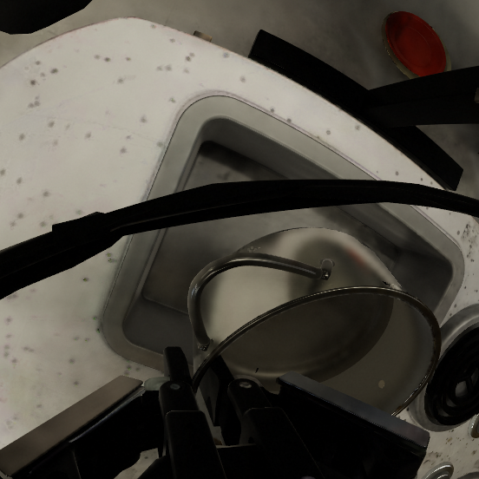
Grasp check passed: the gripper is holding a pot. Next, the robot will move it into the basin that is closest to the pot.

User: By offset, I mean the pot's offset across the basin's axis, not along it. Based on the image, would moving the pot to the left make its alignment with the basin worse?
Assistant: Yes
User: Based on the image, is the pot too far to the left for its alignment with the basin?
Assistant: Yes
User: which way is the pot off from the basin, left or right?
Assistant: left
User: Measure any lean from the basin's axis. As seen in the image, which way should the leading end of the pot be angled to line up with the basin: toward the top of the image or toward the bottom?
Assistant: bottom
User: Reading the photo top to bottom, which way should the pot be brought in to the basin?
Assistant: Toward the bottom
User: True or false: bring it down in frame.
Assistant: True
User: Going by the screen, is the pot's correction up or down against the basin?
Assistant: The correction is down on the screen.
